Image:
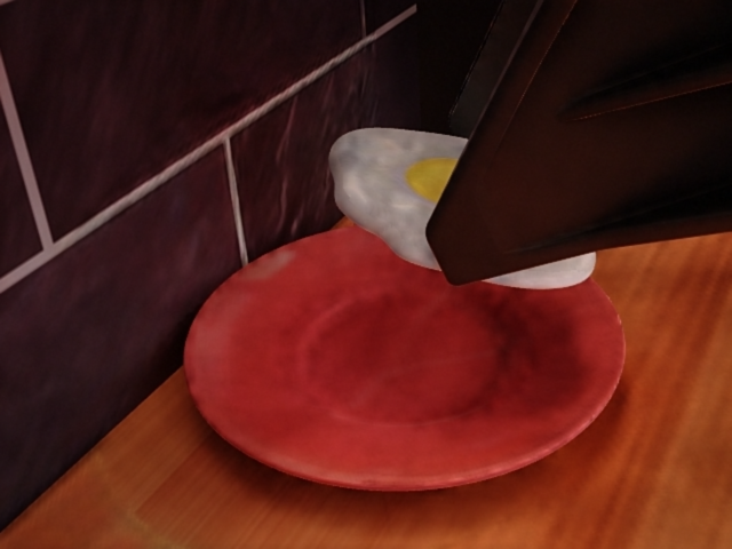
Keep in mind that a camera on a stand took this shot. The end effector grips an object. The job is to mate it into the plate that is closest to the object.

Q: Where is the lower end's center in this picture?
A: (454, 213)

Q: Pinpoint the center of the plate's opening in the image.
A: (404, 325)

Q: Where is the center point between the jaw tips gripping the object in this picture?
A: (448, 192)

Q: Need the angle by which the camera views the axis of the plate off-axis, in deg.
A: 55

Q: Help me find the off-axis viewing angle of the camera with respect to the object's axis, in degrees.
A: 64

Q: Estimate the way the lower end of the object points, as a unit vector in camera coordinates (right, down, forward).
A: [-0.22, 0.83, 0.51]

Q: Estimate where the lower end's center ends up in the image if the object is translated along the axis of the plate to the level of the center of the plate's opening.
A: (456, 327)

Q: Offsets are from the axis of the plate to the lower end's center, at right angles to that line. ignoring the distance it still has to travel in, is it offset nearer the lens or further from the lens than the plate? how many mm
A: nearer the lens, 1.4 mm

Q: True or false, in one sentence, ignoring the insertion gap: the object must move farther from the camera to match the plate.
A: True, it must move farther from the camera.

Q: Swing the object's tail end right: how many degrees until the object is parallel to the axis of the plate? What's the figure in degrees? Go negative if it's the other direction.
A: -17

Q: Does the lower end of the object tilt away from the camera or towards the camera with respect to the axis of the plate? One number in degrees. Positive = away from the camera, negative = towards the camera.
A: -1
